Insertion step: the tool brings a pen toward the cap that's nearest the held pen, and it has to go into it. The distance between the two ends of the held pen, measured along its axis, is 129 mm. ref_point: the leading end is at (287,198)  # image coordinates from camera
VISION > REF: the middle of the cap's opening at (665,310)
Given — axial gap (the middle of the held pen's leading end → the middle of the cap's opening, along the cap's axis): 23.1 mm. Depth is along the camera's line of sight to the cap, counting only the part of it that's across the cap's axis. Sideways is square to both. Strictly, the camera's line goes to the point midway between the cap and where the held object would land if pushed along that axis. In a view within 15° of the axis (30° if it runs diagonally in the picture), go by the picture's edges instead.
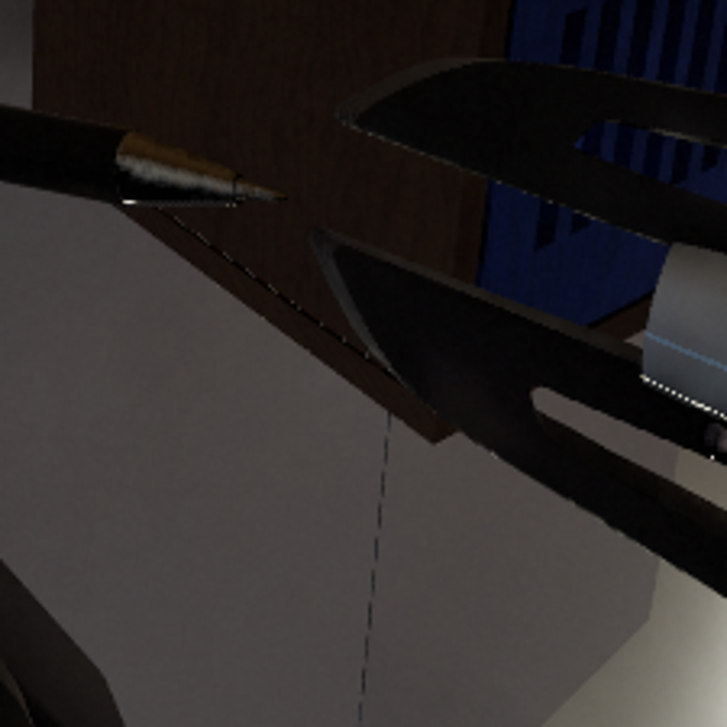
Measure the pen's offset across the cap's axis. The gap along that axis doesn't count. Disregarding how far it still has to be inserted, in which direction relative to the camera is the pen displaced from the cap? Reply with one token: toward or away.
away
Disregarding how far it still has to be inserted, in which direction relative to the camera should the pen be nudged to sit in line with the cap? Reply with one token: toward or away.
toward
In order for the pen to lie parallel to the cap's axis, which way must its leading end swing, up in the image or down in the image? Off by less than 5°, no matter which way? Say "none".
down
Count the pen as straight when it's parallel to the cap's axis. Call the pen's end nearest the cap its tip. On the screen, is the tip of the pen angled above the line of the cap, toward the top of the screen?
Yes
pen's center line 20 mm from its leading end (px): (57,153)
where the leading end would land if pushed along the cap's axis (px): (667,356)
